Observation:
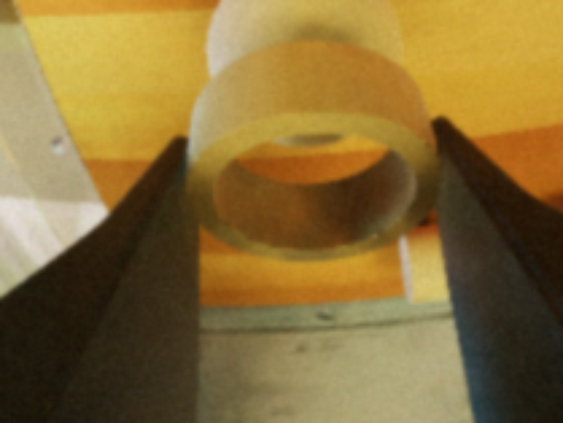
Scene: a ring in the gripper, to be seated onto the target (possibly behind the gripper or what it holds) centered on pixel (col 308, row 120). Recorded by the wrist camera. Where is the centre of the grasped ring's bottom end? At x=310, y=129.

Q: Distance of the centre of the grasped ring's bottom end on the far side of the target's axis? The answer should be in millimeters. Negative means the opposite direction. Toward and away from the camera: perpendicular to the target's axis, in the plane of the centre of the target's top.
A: -2.1

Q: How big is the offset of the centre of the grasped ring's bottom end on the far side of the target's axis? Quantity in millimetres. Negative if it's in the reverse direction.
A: -2.1

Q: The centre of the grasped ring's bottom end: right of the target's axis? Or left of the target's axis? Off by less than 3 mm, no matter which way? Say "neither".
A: neither

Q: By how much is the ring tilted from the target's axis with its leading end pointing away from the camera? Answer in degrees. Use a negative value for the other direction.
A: -0.5
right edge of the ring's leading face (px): x=425, y=120
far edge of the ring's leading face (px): x=313, y=196
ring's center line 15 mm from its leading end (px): x=315, y=197
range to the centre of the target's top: 11.1 cm
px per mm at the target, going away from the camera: 3.7
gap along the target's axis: 4.4 mm
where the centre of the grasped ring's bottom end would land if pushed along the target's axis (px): x=309, y=112
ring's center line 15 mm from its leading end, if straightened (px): x=313, y=197
